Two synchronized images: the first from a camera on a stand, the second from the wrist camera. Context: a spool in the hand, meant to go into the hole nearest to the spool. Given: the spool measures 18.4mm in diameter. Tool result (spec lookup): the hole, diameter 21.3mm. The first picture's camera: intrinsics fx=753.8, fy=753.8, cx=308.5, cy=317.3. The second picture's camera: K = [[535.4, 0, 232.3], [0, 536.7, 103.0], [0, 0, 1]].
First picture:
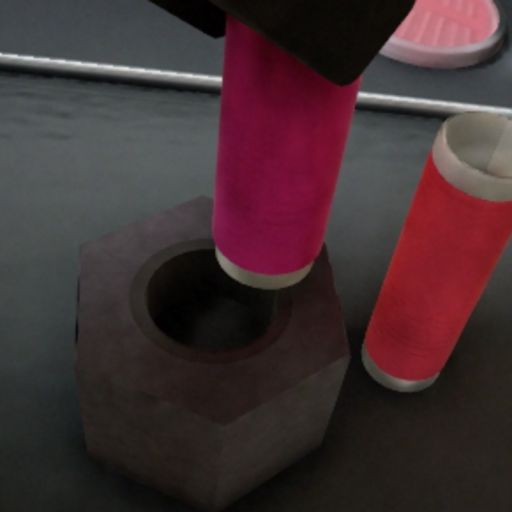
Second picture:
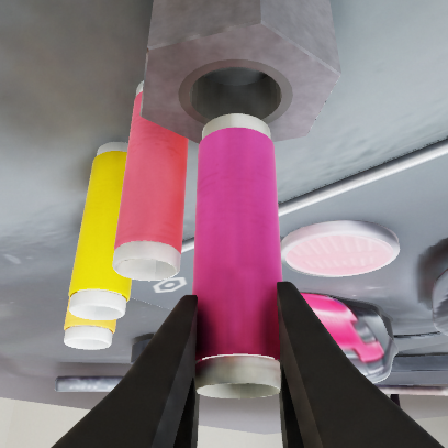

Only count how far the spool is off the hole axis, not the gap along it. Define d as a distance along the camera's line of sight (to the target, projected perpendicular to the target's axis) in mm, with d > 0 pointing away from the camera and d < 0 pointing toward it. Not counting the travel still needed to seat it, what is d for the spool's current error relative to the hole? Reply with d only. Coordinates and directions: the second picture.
13

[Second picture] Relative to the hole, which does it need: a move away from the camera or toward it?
toward
